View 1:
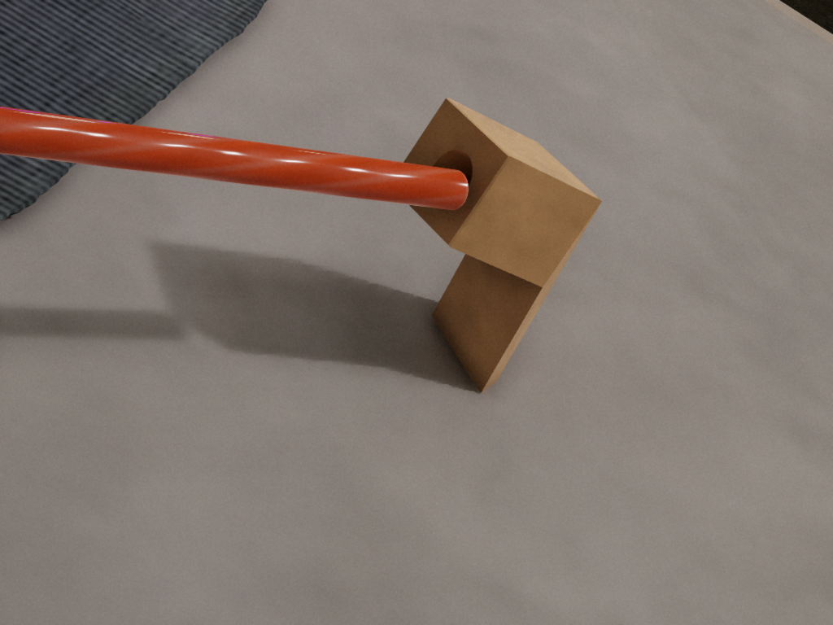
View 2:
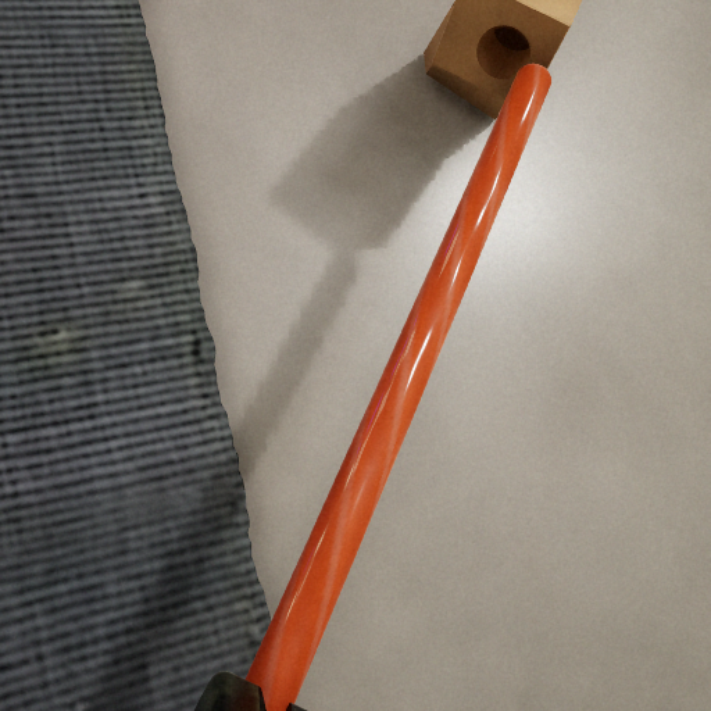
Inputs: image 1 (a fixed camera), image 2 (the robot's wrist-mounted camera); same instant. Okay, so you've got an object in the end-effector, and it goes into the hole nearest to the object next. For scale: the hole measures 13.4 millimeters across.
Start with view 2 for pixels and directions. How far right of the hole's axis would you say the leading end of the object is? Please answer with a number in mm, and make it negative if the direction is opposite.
+9.6
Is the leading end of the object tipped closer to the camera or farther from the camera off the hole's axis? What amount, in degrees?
Closer, 13 degrees
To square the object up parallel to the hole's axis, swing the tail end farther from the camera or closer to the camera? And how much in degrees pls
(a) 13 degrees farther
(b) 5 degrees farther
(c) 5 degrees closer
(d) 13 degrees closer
d
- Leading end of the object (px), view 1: (456, 190)
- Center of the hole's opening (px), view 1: (449, 178)
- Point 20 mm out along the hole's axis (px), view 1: (385, 149)
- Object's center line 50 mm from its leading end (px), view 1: (264, 165)
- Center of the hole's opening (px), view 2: (503, 53)
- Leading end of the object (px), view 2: (534, 77)
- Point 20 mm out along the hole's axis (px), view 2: (482, 91)
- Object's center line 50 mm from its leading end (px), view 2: (467, 233)
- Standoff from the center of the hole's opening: 5.4 mm
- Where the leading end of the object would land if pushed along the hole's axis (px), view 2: (539, 67)
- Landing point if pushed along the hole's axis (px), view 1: (473, 198)
